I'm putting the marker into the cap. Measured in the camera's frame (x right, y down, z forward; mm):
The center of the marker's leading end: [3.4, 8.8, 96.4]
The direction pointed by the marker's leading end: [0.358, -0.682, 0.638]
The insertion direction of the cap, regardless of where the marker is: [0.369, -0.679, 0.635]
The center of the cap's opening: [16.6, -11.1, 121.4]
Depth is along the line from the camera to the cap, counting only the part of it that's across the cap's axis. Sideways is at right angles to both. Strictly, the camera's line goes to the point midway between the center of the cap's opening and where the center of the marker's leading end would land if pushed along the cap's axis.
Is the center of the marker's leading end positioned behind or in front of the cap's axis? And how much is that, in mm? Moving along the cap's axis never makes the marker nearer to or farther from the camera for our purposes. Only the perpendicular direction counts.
in front, 4.4 mm
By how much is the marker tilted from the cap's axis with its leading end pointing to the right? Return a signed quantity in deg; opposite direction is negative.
-1
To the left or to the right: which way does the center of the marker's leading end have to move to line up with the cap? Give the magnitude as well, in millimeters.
right, 1.7 mm
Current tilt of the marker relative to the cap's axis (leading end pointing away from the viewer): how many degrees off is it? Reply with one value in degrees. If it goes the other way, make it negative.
0
